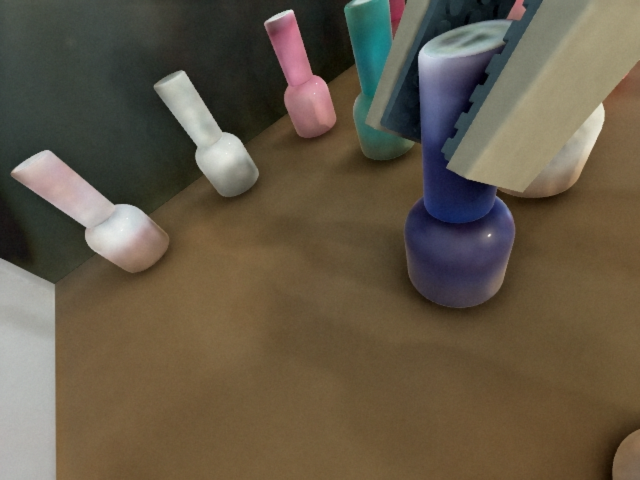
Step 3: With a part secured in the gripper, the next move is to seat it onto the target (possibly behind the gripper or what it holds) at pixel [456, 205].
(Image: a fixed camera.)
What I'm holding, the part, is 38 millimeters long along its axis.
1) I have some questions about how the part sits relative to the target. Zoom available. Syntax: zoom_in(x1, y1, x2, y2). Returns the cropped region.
zoom_in(310, 0, 590, 280)
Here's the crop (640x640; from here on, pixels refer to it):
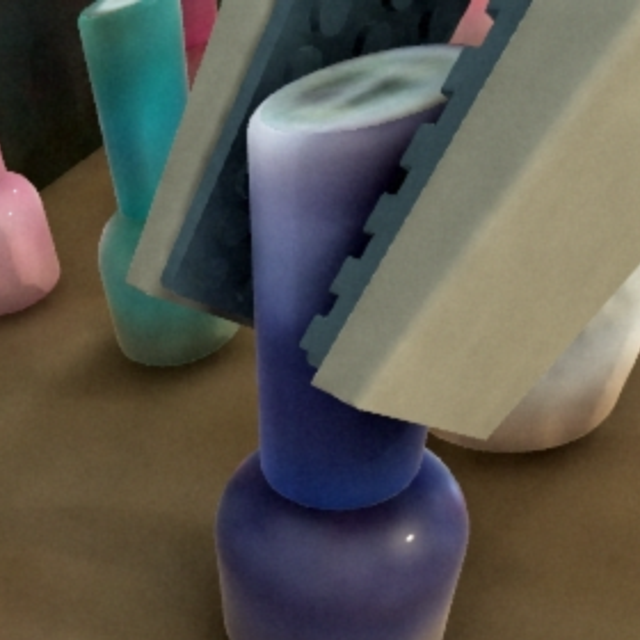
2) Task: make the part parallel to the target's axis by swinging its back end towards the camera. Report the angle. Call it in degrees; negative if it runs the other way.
+1
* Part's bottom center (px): (336, 461)
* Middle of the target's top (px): (335, 469)
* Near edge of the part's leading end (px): (333, 514)
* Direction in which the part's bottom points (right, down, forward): [0.30, 0.63, 0.71]
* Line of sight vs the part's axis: 47 degrees
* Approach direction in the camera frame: [0.32, 0.62, 0.72]
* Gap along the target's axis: 0.9 mm
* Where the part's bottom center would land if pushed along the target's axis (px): (336, 466)
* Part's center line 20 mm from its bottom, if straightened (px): (346, 307)
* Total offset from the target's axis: 0.6 mm
